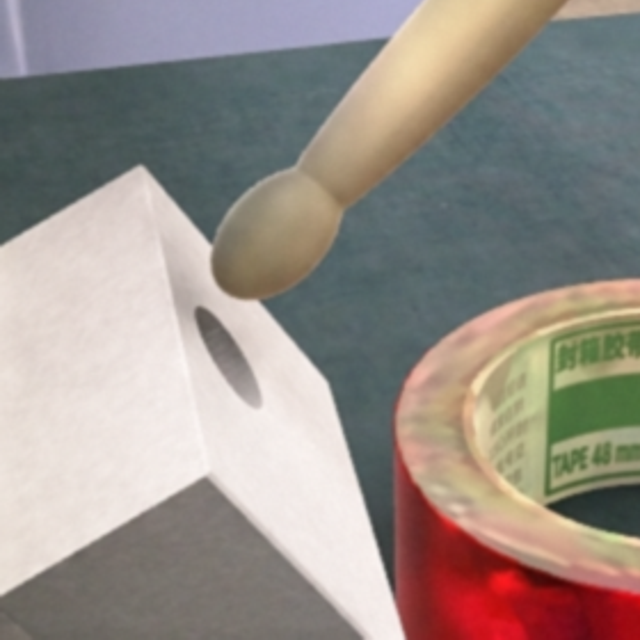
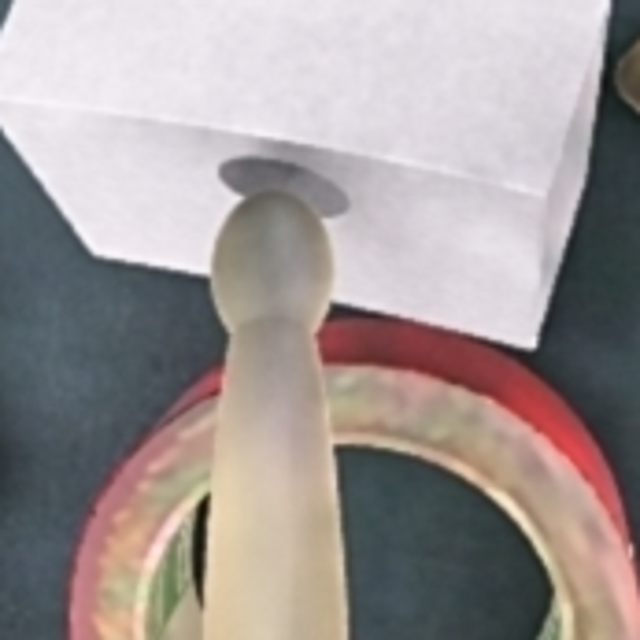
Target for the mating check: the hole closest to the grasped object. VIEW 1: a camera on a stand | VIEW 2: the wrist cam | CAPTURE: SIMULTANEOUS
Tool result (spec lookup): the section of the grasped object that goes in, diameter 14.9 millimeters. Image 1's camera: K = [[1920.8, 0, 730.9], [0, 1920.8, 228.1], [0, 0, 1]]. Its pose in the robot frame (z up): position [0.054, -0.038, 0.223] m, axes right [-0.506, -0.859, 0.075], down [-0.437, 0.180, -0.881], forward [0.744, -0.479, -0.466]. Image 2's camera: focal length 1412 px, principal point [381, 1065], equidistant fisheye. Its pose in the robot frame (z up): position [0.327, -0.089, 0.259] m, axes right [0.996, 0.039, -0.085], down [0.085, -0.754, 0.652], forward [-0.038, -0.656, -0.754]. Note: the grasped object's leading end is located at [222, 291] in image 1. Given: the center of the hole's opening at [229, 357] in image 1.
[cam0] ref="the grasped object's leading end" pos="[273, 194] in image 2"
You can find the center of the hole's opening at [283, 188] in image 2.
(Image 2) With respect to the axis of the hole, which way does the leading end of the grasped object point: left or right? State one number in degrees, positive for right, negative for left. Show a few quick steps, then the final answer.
Leading end at [273, 194]
50 mm back along its center line: [274, 559]
If it were straight, that would be at [152, 562]
The difference has a component of 112.1 px right
At about 8.56 px/mm, that's 112.1 / 8.56 = 13.1 mm
Its rear end leans asin(13.1 / 50) = 15° that way, so its leading end points left
So: -15
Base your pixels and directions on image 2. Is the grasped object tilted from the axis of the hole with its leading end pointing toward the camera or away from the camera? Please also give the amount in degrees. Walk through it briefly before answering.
If it were straight, the grasped object would be seen about 68° from end-on
It's seen about 56° from end-on
Its rear end leans 68 - 56 = 12° toward the camera, so its leading end points away from the camera
So: away, 12°
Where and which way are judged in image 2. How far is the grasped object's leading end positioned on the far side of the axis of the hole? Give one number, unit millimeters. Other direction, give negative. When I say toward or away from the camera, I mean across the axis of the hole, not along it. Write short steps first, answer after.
Image 2: leading end at [273, 194], hole at [283, 188]
Image 1: leading end at [222, 291], hole at [229, 357]
Let g be the gap along the axis, d the offset away from image 2's camera, and s the offset to the right in image 2
s ≈ -1.0 mm
In image 2 it looks 1.1 mm out along the axis: 0.92 g + 0.39 d = 1.1
In image 1 it looks -8.9 mm across the axis (down is positive): 0.93 d - 0.37 s = -8.9
Solving: g = 5.4 mm, d = -10.0 mm
So: -10.0
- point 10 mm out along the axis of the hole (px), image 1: [286, 324]
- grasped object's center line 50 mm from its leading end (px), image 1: [452, 47]
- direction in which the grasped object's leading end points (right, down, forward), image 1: [-0.66, 0.74, -0.16]
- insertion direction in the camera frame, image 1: [-0.86, 0.51, -0.02]
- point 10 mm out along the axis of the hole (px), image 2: [261, 253]
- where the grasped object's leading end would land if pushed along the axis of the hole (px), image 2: [285, 158]
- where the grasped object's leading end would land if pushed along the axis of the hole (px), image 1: [191, 310]
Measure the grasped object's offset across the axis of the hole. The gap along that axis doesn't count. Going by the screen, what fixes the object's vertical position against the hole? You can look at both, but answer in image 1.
Bring it lower
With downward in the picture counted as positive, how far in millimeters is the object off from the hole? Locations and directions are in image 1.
-8.9 mm
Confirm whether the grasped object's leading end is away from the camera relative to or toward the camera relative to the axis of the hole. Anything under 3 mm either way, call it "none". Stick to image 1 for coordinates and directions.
toward
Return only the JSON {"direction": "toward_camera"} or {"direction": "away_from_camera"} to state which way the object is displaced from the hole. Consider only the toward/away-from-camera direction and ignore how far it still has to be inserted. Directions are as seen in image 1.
{"direction": "toward_camera"}
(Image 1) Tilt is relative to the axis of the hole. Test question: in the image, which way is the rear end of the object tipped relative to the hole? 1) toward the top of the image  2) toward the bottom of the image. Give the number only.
1
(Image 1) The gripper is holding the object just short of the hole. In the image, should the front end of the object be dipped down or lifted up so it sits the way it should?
up
